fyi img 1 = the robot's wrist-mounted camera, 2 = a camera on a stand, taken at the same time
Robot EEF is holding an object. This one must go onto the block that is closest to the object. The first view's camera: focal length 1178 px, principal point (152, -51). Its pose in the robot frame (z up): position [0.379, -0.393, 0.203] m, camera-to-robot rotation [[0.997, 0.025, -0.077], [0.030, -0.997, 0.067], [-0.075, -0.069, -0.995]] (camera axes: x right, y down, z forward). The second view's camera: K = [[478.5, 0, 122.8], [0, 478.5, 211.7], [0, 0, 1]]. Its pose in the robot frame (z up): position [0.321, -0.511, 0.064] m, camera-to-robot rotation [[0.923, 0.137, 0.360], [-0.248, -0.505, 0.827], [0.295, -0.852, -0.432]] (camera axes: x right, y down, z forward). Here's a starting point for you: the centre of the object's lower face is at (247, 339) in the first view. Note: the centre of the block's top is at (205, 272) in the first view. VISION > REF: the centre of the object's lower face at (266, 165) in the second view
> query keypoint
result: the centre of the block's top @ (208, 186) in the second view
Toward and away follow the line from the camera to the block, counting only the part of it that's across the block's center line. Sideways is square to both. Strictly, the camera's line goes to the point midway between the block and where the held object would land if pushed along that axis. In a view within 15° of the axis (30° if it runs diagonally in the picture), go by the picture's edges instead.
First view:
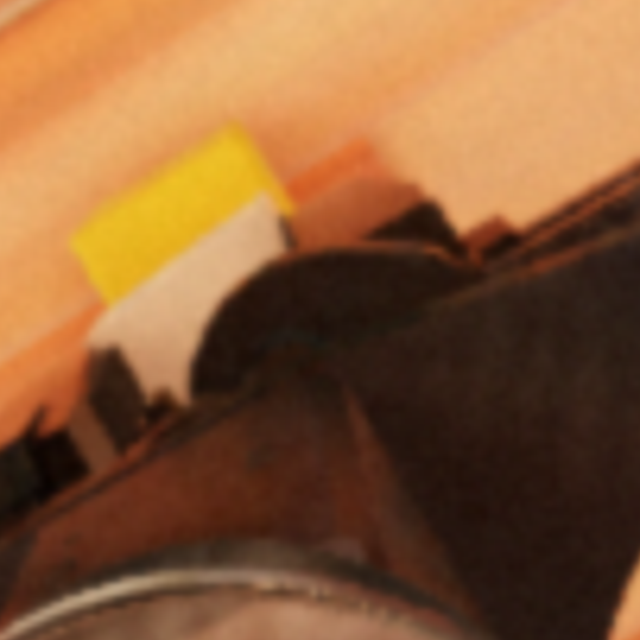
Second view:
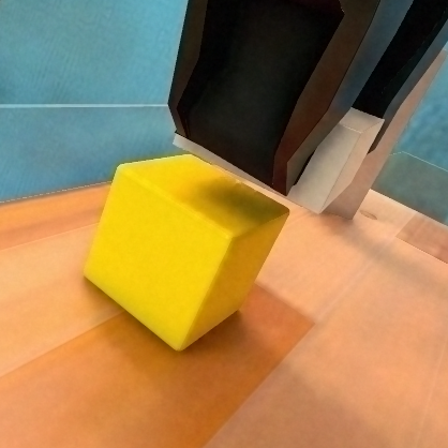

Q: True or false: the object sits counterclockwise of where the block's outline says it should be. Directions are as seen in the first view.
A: True.
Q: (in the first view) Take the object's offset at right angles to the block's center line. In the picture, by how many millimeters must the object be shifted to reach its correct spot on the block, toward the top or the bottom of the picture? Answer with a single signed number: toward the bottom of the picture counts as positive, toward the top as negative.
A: -6.9 mm
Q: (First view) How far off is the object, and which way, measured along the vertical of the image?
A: 6.9 mm toward the bottom
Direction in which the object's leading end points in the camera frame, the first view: [0.10, 0.08, 0.99]
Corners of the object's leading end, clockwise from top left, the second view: (171, 144), (229, 130), (350, 184), (318, 215)
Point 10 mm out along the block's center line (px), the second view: (226, 144)
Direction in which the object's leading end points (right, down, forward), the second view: [-0.27, 0.86, 0.43]
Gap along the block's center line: 9.6 mm
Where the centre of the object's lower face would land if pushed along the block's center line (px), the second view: (246, 206)
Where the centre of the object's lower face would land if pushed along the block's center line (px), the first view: (246, 322)
